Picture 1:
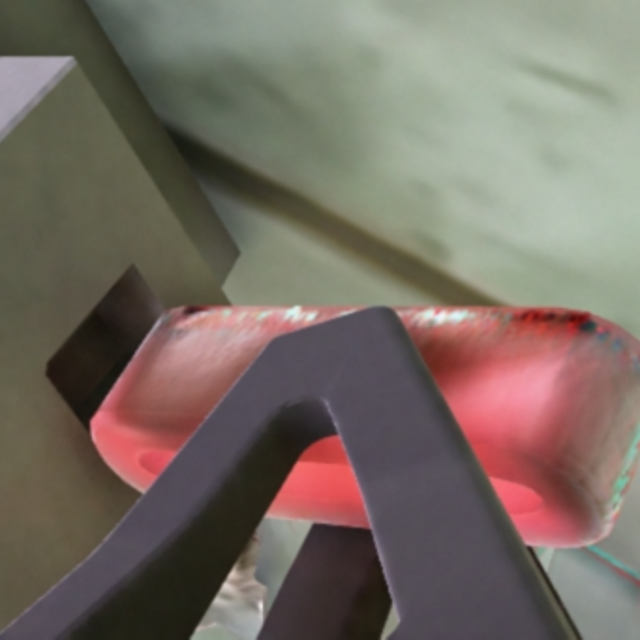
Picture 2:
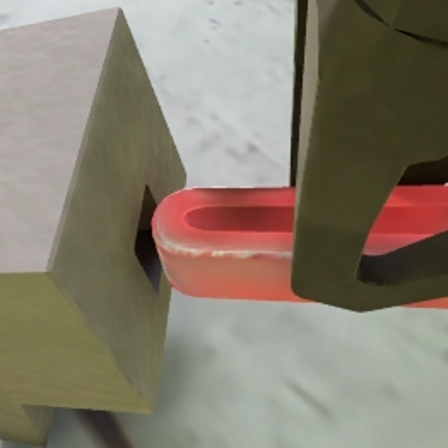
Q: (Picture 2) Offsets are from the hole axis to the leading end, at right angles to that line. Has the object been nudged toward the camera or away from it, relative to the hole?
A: Toward it

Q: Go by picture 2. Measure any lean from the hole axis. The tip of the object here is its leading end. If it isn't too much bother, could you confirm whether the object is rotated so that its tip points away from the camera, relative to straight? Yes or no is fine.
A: No

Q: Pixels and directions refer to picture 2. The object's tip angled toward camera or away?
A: toward

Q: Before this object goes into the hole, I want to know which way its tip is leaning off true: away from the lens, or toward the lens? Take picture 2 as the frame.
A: Toward the lens

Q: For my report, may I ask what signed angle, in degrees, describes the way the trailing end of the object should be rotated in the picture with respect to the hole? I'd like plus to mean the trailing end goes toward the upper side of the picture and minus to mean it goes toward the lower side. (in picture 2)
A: +3°
